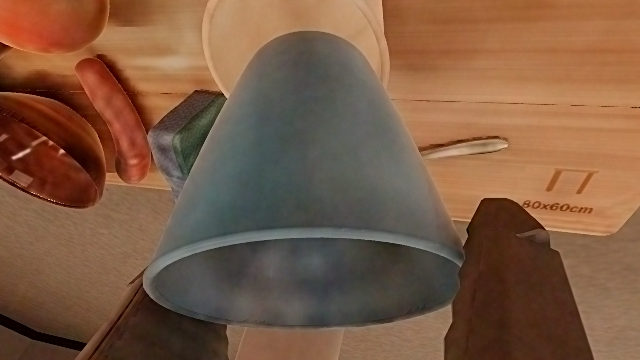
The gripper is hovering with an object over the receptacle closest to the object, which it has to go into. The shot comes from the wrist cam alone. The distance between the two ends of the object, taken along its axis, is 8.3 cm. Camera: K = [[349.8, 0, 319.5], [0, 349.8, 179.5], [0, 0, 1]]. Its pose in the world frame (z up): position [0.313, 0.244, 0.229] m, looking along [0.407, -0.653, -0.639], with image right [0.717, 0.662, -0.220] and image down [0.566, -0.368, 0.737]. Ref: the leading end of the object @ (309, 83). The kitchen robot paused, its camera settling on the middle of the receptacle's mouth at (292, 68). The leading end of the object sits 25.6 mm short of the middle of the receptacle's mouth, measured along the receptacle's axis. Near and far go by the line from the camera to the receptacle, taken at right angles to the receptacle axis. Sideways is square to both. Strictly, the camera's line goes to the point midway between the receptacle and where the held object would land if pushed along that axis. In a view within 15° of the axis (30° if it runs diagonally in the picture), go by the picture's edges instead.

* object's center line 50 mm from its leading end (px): (310, 192)
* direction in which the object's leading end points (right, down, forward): [-0.02, -0.83, 0.55]
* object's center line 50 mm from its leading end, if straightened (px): (270, 177)
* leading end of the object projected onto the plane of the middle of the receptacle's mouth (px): (323, 51)
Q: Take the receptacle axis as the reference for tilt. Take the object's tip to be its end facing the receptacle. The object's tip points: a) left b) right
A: a
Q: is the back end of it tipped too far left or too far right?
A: right
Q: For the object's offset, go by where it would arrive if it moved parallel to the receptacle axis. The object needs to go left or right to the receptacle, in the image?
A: Left
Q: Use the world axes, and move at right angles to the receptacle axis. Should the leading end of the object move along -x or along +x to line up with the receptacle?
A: -x
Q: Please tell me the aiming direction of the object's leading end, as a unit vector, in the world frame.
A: [-0.26, -0.07, -0.96]
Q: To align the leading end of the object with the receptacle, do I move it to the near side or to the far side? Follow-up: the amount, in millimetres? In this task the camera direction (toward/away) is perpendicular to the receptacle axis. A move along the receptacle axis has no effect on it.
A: far side, 15.8 mm
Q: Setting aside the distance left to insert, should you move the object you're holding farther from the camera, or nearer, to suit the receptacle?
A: Farther
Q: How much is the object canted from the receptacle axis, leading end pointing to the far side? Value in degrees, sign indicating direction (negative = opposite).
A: -1
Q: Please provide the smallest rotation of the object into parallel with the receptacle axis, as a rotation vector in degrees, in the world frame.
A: [4, -15, 0]
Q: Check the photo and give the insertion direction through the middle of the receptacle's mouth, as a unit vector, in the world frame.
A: [0.00, 0.00, -1.00]
